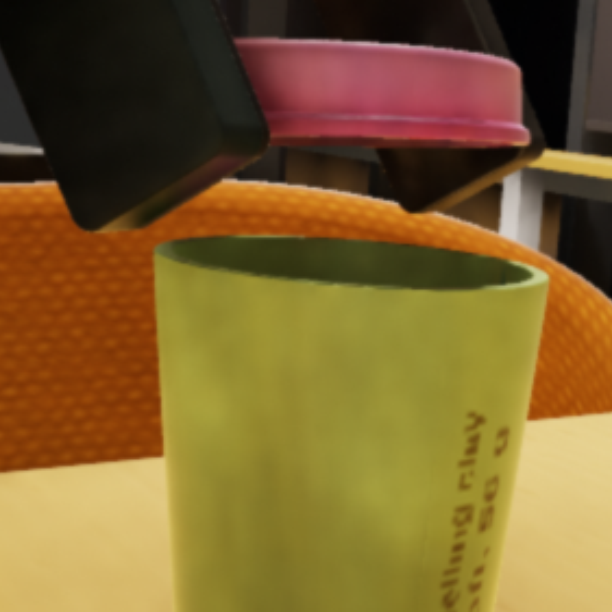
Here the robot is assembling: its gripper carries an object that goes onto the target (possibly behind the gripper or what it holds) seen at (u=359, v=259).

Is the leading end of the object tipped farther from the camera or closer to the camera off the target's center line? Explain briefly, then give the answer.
If it were straight, the object would be seen about 88° from end-on
It's seen about 91° from end-on
Its top leans 91 - 88 = 3° farther from the camera, so its leading end points closer to the camera
Answer: Closer
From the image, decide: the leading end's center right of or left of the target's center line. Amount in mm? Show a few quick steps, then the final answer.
Leading end at (321, 141), target at (359, 259)
Gap along the axis ≈ 13.1 mm
Pushed straight on, it lands at (315, 251)
Its miss has a component of 44.3 px left
Scale that way ≈ 8.72 px/mm
Offset = 44.3 / 8.72 = 5.1 mm
Answer: Left, 5.1 mm
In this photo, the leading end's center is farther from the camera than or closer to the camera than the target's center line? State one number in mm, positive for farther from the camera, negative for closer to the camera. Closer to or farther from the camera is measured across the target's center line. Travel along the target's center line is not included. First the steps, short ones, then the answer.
Leading end at (321, 141), target at (359, 259)
Gap along the axis ≈ 13.1 mm
Pushed straight on, it lands at (315, 251)
Its miss has a component of 4.5 px farther from the camera
Scale that way ≈ 1.0 px/mm
Offset = 4.5 / 1.0 = 4.5 mm
Answer: 4.5
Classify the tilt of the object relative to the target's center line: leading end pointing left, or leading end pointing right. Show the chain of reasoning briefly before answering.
Leading end at (321, 141)
10 mm back along its center line: (319, 55)
If it were straight, that would be at (326, 55)
The difference has a component of 7.2 px left
At about 8.92 px/mm, that's 7.2 / 8.92 = 0.8 mm
Its top leans asin(0.8 / 10) = 5° that way, so its leading end points right
Answer: Right
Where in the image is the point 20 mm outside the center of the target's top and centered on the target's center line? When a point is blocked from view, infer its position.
(370, 87)
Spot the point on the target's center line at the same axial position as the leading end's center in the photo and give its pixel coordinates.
(366, 147)
